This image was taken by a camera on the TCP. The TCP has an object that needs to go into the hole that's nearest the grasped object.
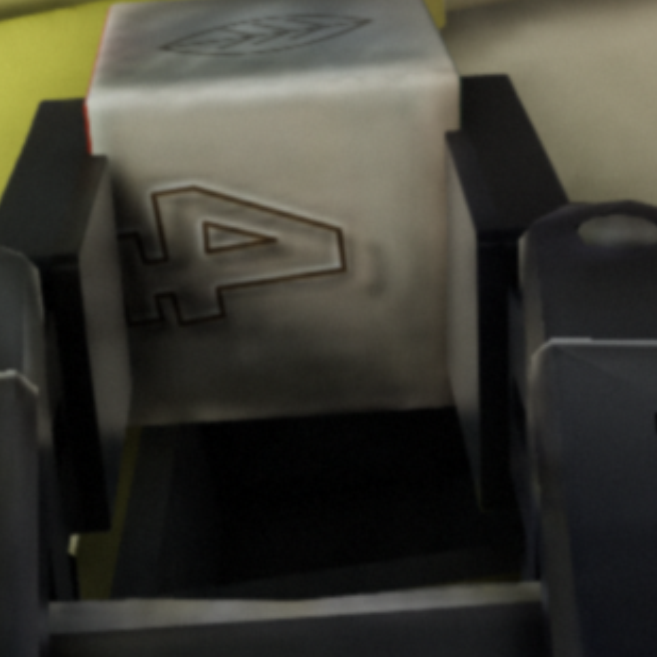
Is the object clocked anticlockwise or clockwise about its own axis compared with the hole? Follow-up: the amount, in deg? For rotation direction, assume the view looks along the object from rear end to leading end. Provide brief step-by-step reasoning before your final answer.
Across its leading end, its midline runs from (126, 351) to (442, 330)
Matched to the hole, that would run from (127, 347) to (443, 335)
So it's rolled about 4° anticlockwise
=> anticlockwise, 4 deg
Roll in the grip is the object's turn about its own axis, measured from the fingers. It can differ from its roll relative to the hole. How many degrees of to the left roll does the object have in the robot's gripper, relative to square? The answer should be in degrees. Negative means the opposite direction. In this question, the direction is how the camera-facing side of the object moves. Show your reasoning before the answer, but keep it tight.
Across its leading end, its midline runs from (126, 351) to (442, 330)
Square in the fingers, that would run from (127, 350) to (442, 332)
So it's rolled about 1° to the right
=> -1
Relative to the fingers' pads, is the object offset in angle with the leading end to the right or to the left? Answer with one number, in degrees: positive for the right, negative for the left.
0
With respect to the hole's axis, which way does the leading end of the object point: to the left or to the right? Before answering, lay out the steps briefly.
Leading end at (284, 341)
20 mm back along its center line: (271, 139)
If it were straight, that would be at (237, 145)
The difference has a component of 35.0 px to the right
At about 11.32 px/mm, that's 35.0 / 11.32 = 3.1 mm
Its rear end leans asin(3.1 / 20) = 9° that way, so its leading end points to the left
=> left
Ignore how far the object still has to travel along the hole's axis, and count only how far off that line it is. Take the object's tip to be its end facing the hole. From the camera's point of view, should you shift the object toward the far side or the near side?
The near side
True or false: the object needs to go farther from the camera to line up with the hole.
False
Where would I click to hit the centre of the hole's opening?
(358, 443)
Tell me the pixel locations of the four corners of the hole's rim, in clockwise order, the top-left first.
(186, 376), (526, 318), (582, 531), (152, 597)
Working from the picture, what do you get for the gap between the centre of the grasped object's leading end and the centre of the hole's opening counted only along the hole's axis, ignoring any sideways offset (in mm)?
2.5 mm
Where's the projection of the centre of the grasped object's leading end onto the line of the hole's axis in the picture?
(352, 419)
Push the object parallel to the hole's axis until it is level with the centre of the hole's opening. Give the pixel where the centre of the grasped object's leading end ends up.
(289, 364)
